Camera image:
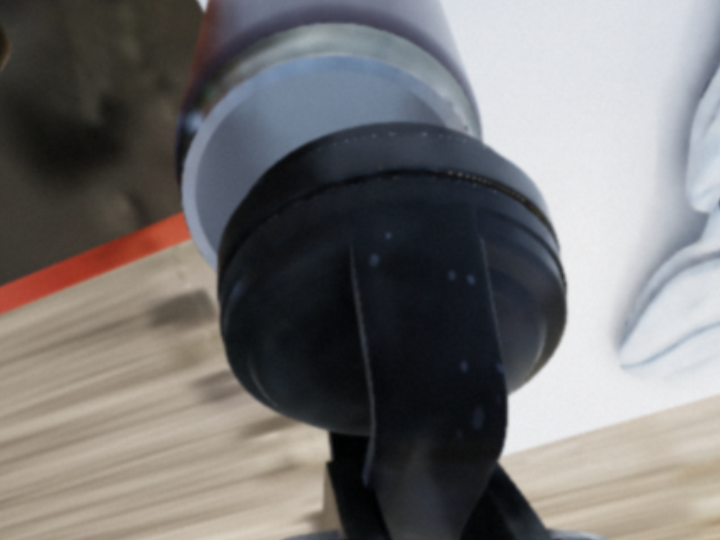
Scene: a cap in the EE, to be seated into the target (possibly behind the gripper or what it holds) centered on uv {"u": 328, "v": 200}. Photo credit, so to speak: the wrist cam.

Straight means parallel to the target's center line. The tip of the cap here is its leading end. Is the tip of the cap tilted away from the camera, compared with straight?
No

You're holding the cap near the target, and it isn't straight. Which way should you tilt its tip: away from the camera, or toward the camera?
away

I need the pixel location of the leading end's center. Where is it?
[378, 237]

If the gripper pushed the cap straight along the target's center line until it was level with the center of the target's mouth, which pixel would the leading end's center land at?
[372, 193]

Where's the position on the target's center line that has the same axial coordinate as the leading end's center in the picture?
[330, 243]

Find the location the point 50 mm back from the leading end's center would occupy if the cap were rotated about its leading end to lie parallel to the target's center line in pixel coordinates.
[395, 377]

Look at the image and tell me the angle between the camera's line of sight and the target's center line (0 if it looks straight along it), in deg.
30.7°

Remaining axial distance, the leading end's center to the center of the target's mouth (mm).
20.6 mm

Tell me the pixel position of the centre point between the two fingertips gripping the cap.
[406, 503]

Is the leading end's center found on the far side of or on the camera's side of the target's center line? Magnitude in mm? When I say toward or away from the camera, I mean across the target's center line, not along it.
Camera's side, 0.5 mm

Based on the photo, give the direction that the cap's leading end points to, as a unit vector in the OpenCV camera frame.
[-0.01, -0.80, 0.59]

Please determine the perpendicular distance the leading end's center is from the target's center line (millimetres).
11.6 mm
